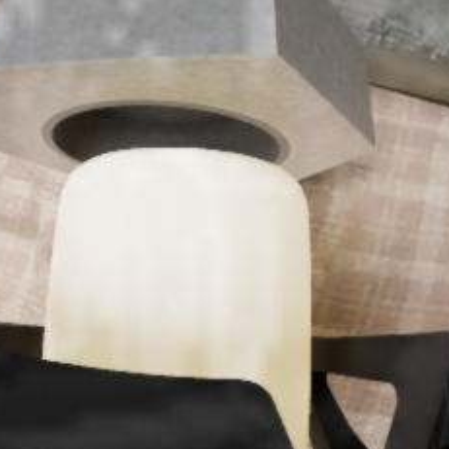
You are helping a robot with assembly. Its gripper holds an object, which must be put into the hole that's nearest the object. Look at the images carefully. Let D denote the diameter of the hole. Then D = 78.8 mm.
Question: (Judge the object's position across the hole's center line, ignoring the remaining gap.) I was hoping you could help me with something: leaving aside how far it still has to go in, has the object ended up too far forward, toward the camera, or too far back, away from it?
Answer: forward
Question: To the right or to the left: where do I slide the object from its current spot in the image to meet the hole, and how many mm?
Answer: To the left, 7 mm
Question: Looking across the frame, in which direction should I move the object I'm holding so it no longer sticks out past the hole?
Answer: To the left.
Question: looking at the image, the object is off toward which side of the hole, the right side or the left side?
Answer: the right side
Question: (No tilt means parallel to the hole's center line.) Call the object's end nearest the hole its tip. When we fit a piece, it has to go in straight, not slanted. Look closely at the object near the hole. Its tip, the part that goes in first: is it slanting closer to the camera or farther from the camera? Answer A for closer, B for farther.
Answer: B
